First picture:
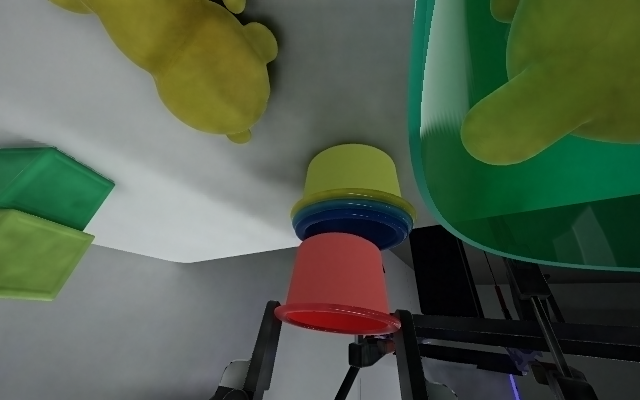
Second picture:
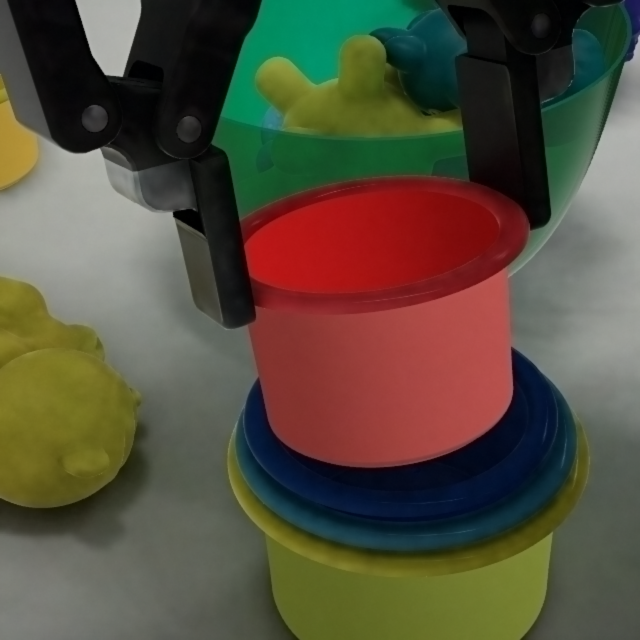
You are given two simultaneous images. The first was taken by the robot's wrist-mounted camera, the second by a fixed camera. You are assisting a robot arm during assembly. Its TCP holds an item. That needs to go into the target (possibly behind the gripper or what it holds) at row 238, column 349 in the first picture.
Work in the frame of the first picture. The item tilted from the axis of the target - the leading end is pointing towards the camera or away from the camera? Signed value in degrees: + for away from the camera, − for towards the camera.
+10
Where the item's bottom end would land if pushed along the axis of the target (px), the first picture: (338, 242)
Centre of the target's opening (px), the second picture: (399, 402)
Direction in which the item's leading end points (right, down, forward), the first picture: [0.10, -0.76, 0.64]
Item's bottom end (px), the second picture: (390, 408)
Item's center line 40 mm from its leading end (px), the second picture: (369, 248)
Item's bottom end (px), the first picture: (338, 251)
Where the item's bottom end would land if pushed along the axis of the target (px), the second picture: (391, 431)

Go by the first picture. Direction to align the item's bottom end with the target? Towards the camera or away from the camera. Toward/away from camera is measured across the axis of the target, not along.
Towards

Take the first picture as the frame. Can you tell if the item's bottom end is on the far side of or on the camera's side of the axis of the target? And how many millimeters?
Far side, 8 mm

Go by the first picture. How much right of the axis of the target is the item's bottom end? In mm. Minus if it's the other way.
-7

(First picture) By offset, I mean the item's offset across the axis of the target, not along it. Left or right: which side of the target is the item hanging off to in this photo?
left
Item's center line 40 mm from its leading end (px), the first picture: (335, 317)
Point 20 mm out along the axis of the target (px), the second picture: (398, 333)

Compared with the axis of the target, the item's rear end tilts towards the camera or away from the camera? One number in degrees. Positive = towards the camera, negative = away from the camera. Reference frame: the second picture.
-8

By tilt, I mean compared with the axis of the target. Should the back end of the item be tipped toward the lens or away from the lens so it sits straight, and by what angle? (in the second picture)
Toward the lens, 8°
